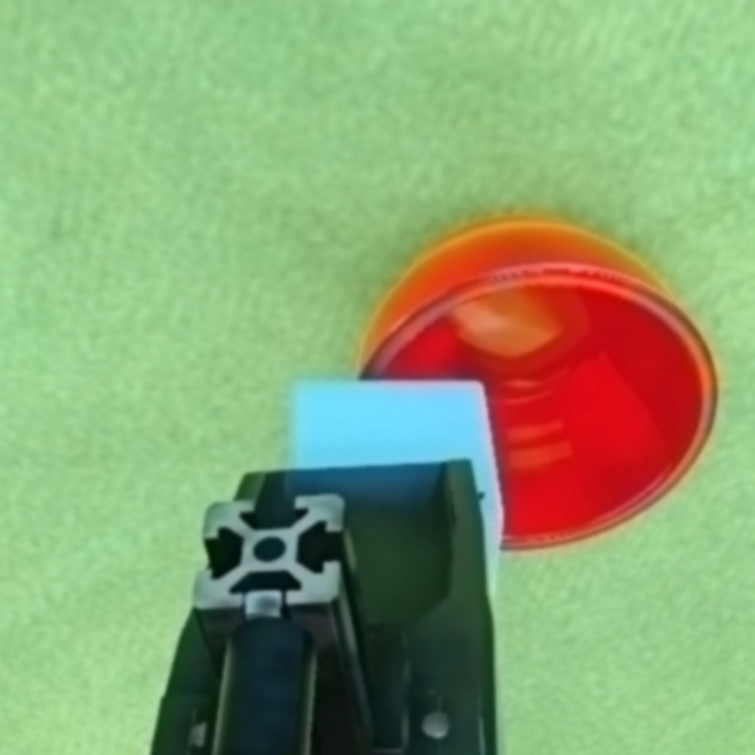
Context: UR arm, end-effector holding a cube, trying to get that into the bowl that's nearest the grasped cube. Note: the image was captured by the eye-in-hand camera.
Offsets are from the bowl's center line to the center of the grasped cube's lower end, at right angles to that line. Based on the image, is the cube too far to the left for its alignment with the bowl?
Yes
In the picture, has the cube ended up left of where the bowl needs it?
Yes
